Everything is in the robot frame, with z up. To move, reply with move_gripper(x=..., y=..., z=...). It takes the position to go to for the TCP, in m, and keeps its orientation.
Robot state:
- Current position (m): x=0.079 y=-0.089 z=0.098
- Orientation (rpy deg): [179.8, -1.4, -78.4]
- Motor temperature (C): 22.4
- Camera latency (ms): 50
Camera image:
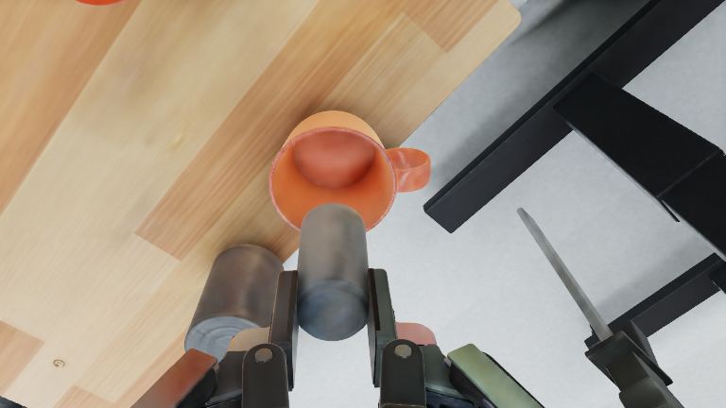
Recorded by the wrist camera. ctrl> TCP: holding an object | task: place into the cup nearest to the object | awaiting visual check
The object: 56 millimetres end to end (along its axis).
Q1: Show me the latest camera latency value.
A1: 50 ms
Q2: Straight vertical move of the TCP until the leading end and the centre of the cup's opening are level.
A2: move_gripper(x=0.079, y=-0.089, z=0.082)
